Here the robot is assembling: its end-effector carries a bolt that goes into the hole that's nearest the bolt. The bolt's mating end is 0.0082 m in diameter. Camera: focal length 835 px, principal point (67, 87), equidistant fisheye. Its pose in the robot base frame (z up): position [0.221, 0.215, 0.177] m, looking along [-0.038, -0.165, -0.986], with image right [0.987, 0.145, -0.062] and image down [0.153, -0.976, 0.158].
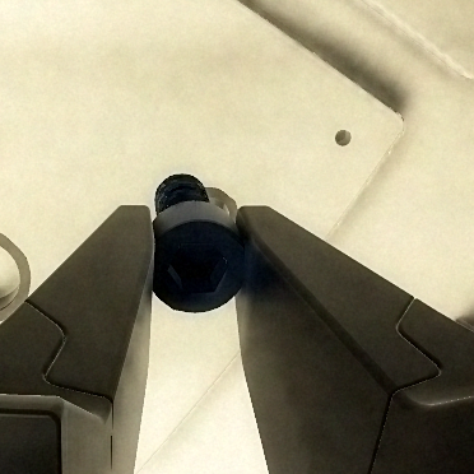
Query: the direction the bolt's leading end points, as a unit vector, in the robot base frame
[-0.01, 0.03, -1.00]

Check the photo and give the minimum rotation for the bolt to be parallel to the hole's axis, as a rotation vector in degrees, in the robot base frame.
[-2, -1, 0]

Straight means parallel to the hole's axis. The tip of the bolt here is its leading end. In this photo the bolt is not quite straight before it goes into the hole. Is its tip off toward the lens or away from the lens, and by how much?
Toward the lens, 2°

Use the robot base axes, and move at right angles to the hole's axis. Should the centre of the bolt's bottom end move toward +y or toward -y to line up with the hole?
-y

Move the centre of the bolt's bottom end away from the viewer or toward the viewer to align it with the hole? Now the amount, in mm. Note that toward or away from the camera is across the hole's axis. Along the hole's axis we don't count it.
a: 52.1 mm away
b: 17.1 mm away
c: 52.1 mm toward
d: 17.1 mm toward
b

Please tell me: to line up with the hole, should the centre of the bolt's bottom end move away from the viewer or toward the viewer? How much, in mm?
17.1 mm away
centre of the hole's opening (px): (208, 217)
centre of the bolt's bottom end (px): (180, 197)
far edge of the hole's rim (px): (213, 237)
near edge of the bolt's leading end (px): (173, 173)
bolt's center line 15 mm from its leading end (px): (188, 231)
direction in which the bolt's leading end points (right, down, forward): [0.05, -0.19, 0.98]
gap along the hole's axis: 36.7 mm
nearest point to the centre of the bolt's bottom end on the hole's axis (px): (230, 287)
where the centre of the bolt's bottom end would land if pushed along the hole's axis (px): (167, 144)
